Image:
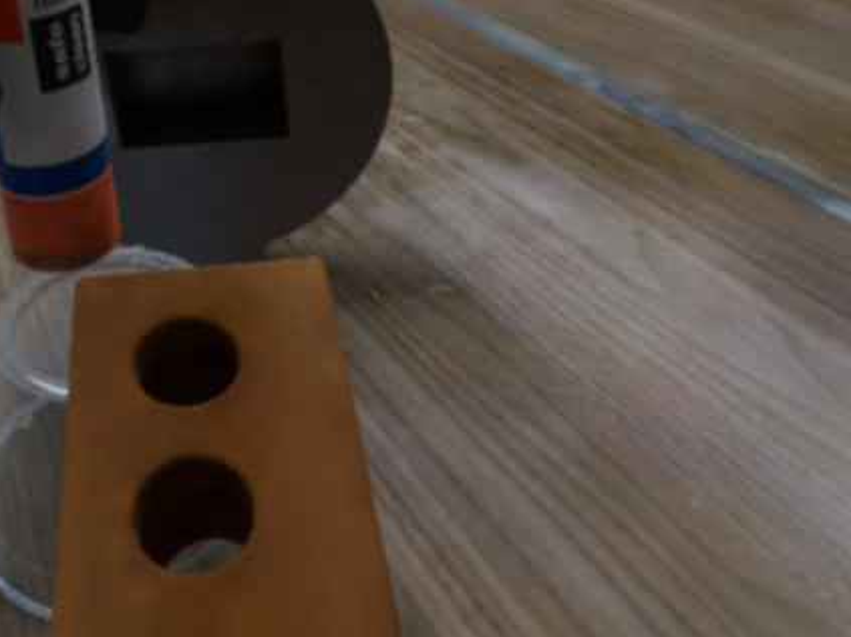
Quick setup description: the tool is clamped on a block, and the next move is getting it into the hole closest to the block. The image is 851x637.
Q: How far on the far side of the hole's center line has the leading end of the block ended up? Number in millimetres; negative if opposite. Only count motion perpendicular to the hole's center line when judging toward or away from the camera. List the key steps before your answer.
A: Leading end at [208, 310], hole at [198, 95]
Gap along the axis ≈ 103.1 mm
Pushed straight in, it lands at [196, 94]
Its miss has a component of 1.4 px nearer to the camera
Scale that way ≈ 2.87 px/mm
Offset = 1.4 / 2.87 = 0.5 mm
Final answer: -0.5
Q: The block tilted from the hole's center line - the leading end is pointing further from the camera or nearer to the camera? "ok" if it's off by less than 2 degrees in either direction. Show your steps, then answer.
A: If it were straight, the block would be seen about 39° from end-on
It's seen about 53° from end-on
Its back end leans 53 - 39 = 14° further from the camera, so its leading end points nearer to the camera
Final answer: nearer
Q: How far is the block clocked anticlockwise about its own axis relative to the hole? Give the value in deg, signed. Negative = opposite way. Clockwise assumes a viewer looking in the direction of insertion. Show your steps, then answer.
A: Across its leading end, its midline runs from [84, 320] to [330, 300]
Matched to the hole, that would run from [84, 320] to [330, 300]
So it's rolled about 0°
Final answer: 0
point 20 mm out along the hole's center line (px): [200, 125]
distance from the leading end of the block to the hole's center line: 0.7 mm
